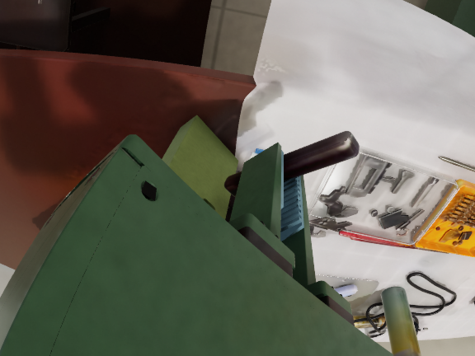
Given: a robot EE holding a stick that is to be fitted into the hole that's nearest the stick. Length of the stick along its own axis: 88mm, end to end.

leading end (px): [229, 187]
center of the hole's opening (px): [208, 208]
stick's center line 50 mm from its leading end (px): [293, 164]
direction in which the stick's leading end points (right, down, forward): [-0.79, 0.29, 0.53]
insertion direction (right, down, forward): [-0.82, 0.47, 0.32]
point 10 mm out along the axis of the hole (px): [219, 202]
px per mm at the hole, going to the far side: 0.9
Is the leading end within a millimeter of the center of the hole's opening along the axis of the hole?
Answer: no
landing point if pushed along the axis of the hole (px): [210, 198]
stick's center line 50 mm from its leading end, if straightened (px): [295, 149]
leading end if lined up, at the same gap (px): [228, 197]
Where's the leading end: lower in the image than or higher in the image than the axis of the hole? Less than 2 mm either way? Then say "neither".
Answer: higher
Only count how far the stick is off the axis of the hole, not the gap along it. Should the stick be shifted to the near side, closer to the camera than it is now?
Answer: Yes
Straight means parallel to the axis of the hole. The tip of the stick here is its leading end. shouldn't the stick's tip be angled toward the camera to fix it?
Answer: yes
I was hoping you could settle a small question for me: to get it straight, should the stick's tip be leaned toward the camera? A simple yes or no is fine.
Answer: Yes
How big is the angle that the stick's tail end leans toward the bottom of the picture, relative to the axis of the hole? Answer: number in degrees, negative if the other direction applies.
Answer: +8
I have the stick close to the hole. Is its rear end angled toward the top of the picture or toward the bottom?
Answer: Bottom
